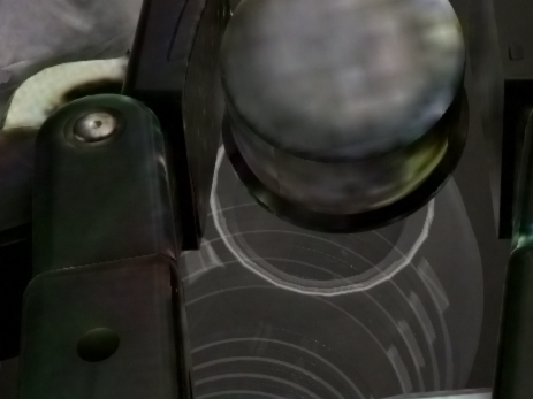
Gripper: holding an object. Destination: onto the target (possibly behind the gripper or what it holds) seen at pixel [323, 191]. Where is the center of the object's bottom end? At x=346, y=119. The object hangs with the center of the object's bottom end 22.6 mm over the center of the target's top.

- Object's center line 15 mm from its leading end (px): x=342, y=61
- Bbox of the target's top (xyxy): [196, 90, 446, 307]
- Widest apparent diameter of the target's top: 252 px
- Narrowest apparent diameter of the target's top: 216 px
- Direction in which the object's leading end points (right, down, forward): [-0.02, 0.59, 0.80]
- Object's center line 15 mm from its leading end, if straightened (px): x=364, y=46
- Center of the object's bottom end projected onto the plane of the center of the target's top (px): x=322, y=212

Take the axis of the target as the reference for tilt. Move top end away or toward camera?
away

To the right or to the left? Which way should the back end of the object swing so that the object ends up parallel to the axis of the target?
Right

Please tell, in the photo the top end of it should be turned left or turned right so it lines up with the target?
right

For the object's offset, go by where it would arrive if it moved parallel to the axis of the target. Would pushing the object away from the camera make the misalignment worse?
No

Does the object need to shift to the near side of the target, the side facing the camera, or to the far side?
far
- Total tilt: 13°
